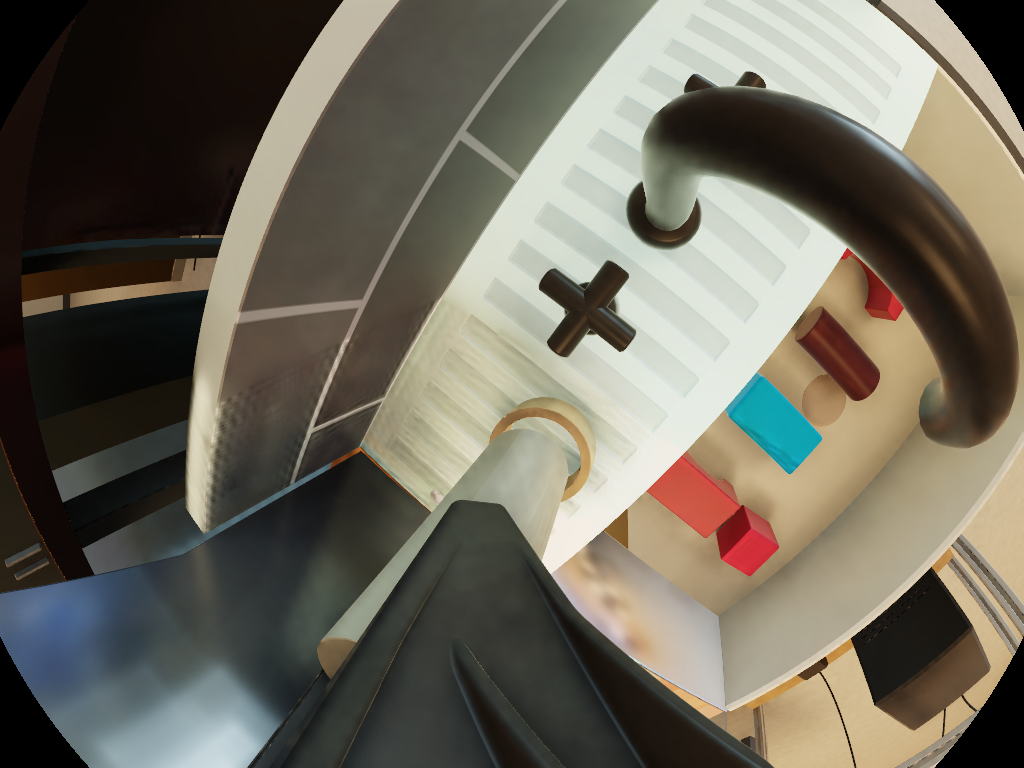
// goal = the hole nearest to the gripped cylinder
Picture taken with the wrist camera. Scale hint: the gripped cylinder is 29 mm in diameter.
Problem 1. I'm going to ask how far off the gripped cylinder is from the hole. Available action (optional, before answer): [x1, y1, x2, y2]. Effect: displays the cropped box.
[470, 380, 650, 560]
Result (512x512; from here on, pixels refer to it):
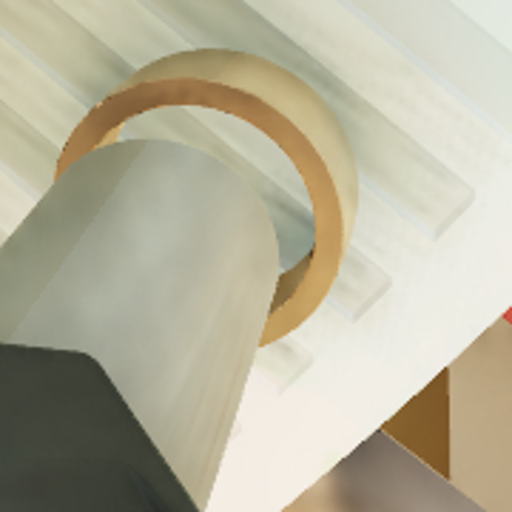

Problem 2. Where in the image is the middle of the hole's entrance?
(192, 223)

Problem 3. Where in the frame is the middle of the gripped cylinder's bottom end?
(156, 253)

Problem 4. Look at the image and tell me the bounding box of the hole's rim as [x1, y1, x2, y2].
[78, 106, 314, 332]

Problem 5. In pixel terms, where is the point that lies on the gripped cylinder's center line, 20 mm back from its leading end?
(110, 337)

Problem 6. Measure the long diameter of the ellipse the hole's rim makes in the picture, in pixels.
245 px

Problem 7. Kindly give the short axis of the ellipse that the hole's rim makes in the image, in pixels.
215 px

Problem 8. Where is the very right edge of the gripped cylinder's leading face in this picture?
(279, 265)

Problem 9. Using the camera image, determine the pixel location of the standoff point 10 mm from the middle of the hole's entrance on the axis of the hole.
(171, 255)

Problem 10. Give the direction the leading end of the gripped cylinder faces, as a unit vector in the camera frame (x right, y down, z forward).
[0.26, -0.24, 0.93]

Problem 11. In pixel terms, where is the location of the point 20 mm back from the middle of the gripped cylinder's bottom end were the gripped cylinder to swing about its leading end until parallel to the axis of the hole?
(98, 333)

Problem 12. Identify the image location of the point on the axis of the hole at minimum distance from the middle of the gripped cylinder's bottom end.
(153, 281)

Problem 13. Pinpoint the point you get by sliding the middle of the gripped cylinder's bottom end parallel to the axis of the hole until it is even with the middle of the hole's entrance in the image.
(196, 197)

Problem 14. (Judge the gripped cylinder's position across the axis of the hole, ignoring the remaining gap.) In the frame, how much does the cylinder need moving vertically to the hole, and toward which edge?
3.8 mm, toward the bottom edge

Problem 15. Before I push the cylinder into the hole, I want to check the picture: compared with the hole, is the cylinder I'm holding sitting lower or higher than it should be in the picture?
higher

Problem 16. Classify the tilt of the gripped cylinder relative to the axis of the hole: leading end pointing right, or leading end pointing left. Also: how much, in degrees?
left, 3.8°

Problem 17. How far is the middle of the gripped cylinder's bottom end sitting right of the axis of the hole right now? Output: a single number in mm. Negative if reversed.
0.3

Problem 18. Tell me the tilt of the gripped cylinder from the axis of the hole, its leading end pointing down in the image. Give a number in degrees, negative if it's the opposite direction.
-0.8
